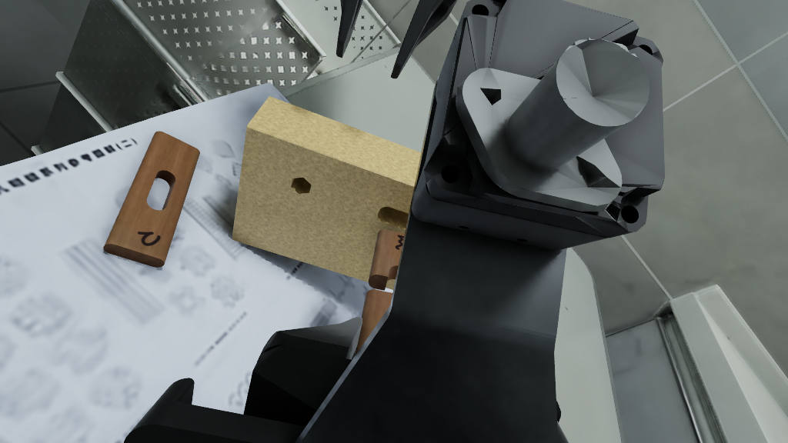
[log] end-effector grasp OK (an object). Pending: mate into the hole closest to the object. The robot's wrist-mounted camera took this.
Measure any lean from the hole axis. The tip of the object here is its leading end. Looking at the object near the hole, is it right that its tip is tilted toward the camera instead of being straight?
No
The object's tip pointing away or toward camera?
away
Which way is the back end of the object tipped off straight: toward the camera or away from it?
The back end is tipped toward the camera.
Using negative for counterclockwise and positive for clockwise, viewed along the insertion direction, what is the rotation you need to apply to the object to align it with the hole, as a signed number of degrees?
+9°
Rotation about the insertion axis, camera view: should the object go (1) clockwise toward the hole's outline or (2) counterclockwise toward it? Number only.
1
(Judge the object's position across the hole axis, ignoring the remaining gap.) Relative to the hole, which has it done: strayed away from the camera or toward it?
away
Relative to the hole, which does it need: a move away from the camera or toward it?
toward
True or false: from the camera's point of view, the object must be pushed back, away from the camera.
False
